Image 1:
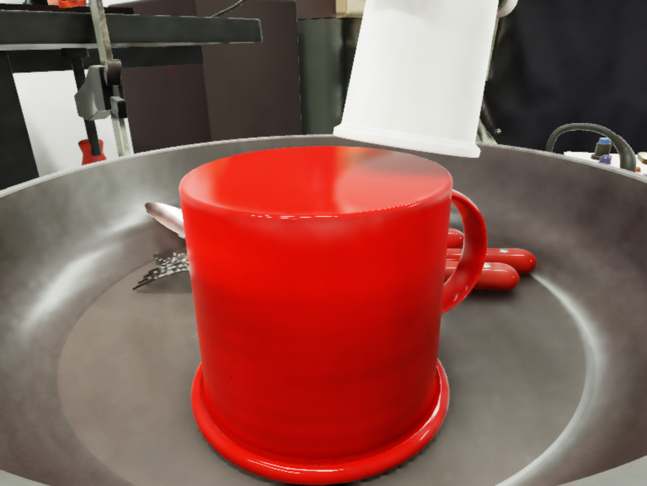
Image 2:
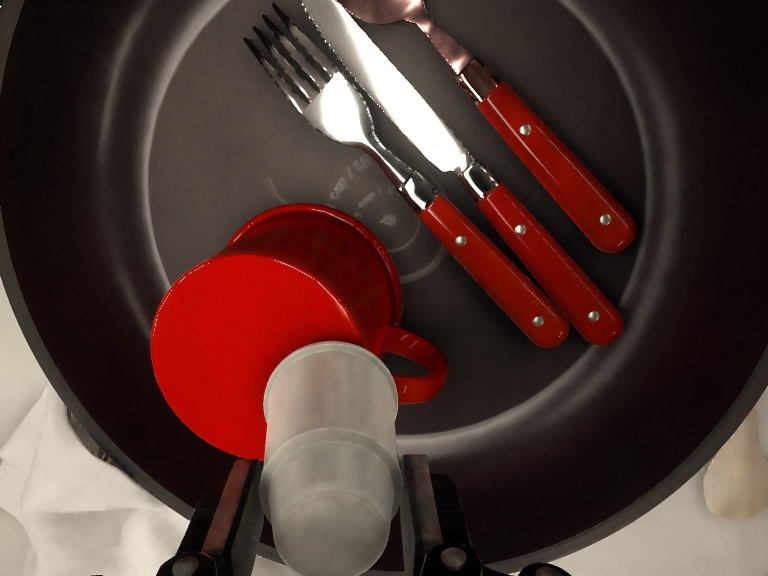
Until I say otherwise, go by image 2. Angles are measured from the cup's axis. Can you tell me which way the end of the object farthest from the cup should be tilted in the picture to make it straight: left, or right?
Left
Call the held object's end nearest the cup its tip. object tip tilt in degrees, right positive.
-12
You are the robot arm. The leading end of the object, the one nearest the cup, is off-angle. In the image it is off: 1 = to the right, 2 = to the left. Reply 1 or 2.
2
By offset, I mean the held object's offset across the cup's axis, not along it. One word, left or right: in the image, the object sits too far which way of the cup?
right
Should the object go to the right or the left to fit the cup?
It should go to the left.
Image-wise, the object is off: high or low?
Low
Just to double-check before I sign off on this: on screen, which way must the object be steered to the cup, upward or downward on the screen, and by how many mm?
Upward, 10.8 mm
